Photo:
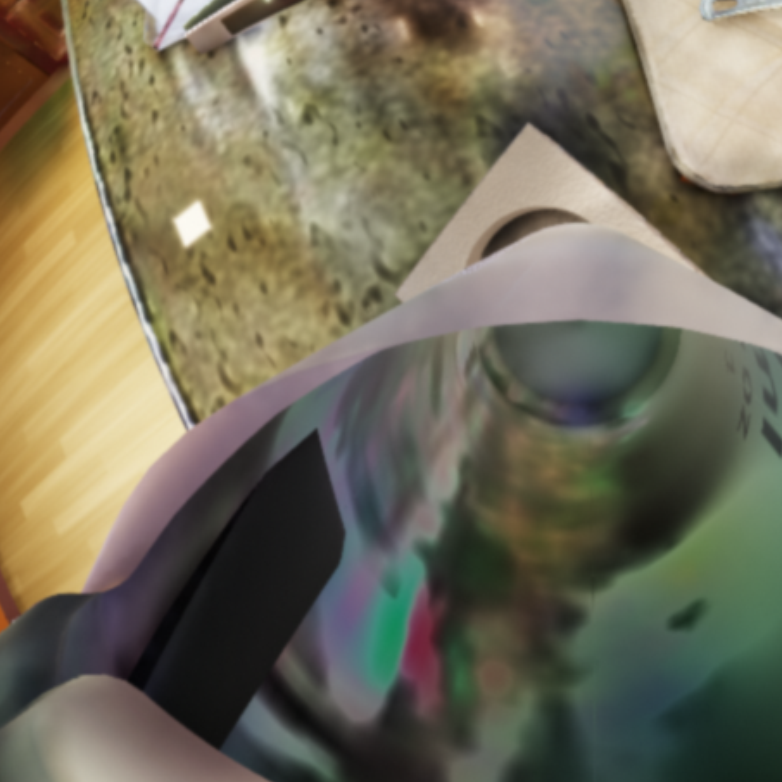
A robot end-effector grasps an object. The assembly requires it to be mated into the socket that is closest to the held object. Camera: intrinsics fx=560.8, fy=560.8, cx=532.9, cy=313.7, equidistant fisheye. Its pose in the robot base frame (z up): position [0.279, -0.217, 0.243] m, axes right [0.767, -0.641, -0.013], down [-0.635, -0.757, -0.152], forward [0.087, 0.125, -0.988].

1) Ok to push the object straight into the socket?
No. Swing the object's tail end 13 degrees left and 5 degrees toward the top of the picture, pivoting on its leading end. Shift the object 20.1 mm left and 7.1 mm toward the top of the picture. Then guide it straight in.
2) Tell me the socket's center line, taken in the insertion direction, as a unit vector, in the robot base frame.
[0.38, 0.00, -0.93]
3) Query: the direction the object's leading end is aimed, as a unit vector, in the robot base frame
[0.26, 0.21, -0.94]
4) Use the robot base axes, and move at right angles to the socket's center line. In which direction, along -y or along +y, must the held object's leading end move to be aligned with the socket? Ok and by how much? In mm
18.8 mm +y
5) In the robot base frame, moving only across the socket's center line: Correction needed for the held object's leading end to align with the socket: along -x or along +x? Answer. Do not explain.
-x
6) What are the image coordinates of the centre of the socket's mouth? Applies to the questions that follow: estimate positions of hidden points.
(539, 291)
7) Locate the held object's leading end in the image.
(578, 323)
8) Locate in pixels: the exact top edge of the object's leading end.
(578, 234)
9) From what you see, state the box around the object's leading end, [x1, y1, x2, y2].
[490, 234, 665, 406]
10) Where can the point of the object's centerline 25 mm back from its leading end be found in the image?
(577, 343)
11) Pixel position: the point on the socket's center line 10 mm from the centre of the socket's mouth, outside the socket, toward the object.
(531, 292)
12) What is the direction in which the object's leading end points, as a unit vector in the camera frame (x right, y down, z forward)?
[0.08, -0.18, 0.98]
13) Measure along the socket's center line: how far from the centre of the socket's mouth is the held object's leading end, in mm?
28.9 mm
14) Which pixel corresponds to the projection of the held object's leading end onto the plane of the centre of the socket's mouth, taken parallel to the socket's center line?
(597, 313)
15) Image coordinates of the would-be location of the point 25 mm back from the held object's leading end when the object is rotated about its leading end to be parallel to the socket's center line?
(554, 334)
